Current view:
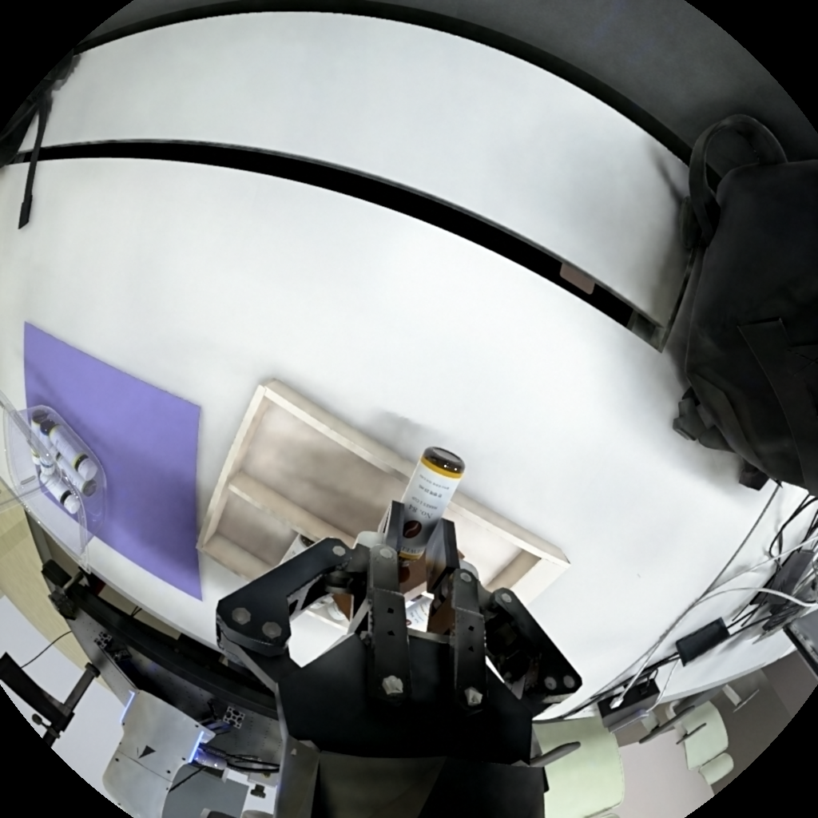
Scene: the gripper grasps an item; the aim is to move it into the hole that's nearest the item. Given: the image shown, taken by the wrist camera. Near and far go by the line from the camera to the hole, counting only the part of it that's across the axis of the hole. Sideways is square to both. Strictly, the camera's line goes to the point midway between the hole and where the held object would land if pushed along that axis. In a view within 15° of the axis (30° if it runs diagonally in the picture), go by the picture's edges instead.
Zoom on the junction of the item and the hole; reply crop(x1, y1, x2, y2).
crop(360, 390, 590, 620)
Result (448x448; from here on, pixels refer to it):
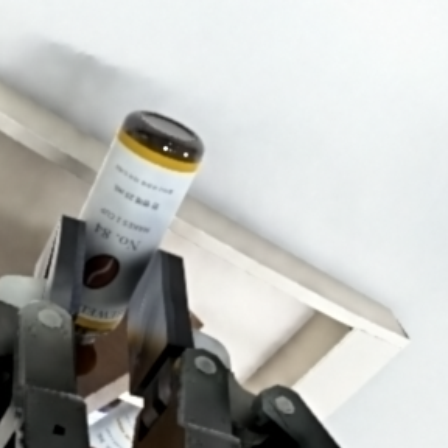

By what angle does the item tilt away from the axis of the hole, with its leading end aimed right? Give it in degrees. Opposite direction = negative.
14

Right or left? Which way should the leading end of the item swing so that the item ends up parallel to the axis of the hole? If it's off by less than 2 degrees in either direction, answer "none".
left

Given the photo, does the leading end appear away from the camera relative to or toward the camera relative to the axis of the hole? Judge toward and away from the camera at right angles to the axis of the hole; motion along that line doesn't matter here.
toward

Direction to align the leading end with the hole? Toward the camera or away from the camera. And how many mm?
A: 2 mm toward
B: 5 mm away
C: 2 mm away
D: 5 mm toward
C

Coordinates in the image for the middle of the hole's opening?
(64, 343)

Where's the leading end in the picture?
(71, 326)

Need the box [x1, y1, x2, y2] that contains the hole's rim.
[29, 313, 96, 375]

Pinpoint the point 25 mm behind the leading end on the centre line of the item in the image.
(104, 261)

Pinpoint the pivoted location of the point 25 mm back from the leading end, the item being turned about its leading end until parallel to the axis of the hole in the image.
(120, 274)

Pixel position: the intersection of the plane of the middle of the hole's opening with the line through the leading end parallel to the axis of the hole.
(56, 342)
